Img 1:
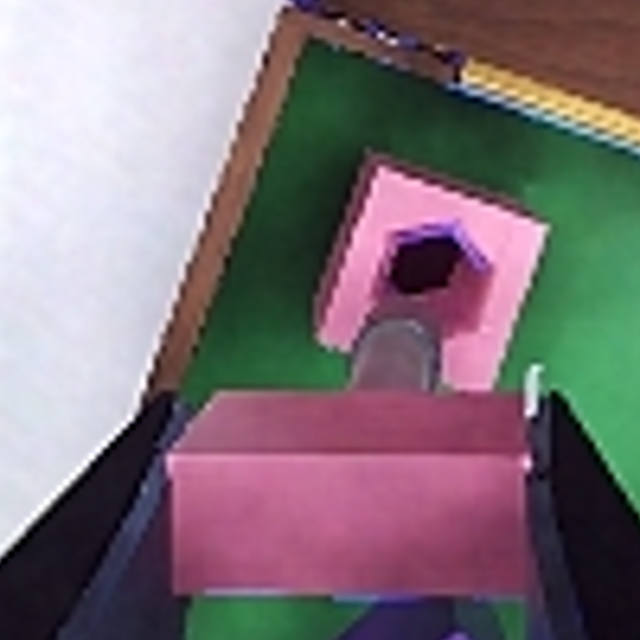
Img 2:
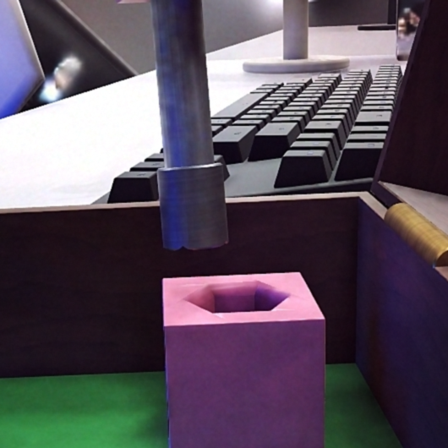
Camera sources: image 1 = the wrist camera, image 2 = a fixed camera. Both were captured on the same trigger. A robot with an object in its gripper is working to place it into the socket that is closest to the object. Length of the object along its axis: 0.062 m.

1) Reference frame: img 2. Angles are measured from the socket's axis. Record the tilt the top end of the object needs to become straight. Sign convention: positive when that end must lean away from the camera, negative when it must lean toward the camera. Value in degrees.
-8°
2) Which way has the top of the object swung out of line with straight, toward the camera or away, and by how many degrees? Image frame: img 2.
Away from the camera, 8°
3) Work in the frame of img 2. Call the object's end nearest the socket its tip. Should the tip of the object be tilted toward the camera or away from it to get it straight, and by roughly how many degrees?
Away from the camera, 8°
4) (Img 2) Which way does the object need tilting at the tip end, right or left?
Left
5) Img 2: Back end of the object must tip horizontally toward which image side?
Right
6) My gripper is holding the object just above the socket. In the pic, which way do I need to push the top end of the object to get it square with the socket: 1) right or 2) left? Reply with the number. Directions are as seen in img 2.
1
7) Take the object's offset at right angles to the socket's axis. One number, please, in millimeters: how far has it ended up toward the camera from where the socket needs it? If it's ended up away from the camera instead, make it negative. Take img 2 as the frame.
-2.7 mm
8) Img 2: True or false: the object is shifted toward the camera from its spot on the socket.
False
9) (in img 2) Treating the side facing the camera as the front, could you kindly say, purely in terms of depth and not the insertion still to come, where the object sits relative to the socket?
Behind it
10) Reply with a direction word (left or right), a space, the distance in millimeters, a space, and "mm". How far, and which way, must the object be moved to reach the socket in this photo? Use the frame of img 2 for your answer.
right 6.8 mm
